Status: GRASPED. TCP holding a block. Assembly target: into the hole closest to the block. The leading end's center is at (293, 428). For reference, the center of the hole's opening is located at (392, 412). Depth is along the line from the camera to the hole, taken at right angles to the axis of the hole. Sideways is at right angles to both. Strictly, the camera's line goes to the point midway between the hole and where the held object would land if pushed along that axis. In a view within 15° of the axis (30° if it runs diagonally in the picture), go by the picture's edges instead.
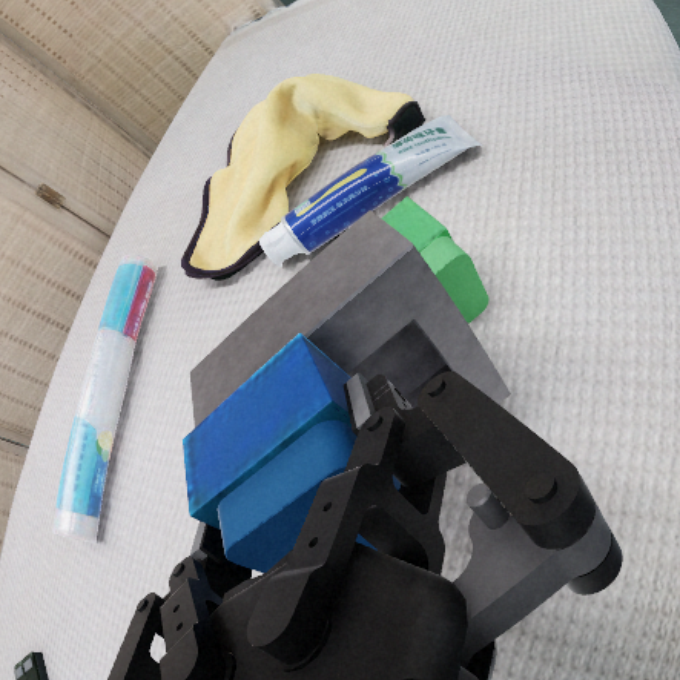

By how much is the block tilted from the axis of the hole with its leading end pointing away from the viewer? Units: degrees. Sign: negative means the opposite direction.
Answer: -1

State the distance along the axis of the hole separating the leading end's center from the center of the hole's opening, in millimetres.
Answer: 4.1

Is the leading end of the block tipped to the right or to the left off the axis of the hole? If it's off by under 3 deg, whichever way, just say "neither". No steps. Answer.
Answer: neither

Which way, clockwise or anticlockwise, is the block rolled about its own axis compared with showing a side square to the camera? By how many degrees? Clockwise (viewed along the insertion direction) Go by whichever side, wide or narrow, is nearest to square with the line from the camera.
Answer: 28 deg anticlockwise

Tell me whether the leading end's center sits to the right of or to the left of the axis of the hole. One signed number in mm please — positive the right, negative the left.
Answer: -40.2

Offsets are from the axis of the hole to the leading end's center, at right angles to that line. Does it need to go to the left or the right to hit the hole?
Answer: right

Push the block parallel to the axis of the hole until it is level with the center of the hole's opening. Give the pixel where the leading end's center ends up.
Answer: (291, 421)

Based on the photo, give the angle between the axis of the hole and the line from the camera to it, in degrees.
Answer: 47

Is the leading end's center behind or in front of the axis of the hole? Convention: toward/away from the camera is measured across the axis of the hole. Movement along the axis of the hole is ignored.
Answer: in front

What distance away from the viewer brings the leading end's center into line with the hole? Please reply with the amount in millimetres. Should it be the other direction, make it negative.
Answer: +20.7

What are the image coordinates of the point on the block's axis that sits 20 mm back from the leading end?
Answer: (305, 463)

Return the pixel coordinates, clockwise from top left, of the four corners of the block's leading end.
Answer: (181, 439), (299, 331), (394, 416), (288, 498)

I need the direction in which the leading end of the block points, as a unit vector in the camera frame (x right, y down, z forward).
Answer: [-0.22, -0.61, 0.76]

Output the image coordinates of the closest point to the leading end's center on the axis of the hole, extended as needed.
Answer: (395, 418)

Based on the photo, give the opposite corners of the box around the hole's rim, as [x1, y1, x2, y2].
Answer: [288, 318, 478, 483]
